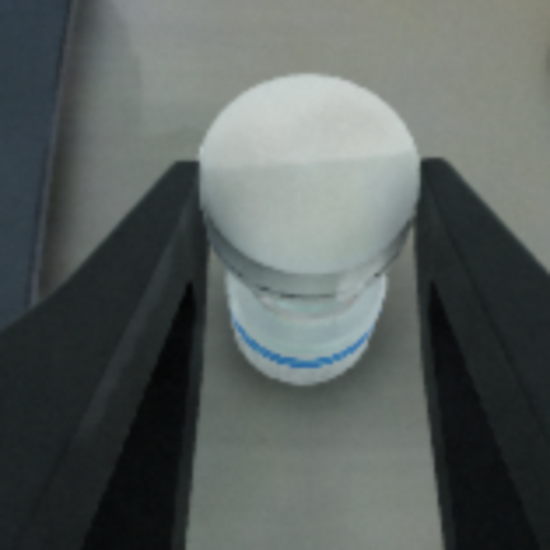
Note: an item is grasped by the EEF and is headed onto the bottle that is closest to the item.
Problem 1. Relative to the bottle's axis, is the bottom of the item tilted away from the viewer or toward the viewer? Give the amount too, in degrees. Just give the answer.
Away, 2°
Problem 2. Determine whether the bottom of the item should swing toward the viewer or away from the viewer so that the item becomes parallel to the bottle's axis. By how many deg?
Toward, 2°
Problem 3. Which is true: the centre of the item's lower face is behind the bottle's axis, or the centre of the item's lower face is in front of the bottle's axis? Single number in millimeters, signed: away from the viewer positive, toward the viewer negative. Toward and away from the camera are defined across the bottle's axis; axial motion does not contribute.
-5.7
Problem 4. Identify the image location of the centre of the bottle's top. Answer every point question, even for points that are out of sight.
[307, 262]
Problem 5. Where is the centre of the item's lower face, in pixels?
[307, 204]
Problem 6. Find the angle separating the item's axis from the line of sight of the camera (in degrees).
21°
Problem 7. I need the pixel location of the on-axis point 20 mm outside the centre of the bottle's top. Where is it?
[311, 219]
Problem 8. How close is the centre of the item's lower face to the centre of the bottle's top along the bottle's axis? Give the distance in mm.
39.2 mm
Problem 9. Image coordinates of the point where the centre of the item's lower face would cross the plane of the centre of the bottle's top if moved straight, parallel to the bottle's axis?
[301, 292]
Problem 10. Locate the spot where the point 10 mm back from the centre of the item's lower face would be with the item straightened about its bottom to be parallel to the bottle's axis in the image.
[309, 173]
